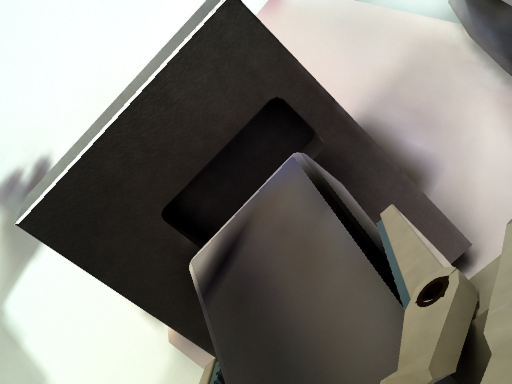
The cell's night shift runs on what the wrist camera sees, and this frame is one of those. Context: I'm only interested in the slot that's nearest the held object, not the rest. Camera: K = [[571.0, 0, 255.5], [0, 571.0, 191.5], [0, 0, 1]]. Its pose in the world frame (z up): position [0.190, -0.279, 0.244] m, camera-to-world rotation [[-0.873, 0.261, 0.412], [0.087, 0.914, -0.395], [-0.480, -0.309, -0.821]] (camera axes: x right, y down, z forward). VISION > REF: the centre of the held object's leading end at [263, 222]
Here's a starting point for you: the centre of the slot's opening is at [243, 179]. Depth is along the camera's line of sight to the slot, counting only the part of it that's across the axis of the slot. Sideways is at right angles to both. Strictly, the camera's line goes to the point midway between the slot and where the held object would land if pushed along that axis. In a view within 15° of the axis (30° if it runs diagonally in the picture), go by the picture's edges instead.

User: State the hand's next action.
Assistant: Tilt the held object's back end 3° to the left and 10° nearer to the camera, pivoting on its leading end. Turn it 3° clockwise, as seen from its back end. Move the held object 16.0 mm nearer to the camera. Then push it straight in.
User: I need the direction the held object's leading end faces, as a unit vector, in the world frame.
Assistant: [0.45, -0.82, -0.35]
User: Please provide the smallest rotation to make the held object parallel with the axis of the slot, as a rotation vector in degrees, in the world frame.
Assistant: [10, 5, 1]
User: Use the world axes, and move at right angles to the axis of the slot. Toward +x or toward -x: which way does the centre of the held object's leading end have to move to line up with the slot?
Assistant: -x
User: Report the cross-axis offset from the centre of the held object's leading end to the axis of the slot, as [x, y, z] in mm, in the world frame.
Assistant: [-1.0, -9.5, 12.8]
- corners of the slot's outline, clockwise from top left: [276, 92], [328, 144], [212, 257], [156, 215]
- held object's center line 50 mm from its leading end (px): [320, 329]
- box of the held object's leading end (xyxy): [186, 147, 339, 288]
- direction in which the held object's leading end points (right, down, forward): [-0.29, -0.52, 0.80]
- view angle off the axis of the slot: 25°
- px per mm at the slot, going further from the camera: 2.8
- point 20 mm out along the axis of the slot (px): [254, 205]
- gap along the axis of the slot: 3.0 mm
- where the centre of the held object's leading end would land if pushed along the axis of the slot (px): [261, 218]
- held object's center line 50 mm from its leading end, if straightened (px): [302, 310]
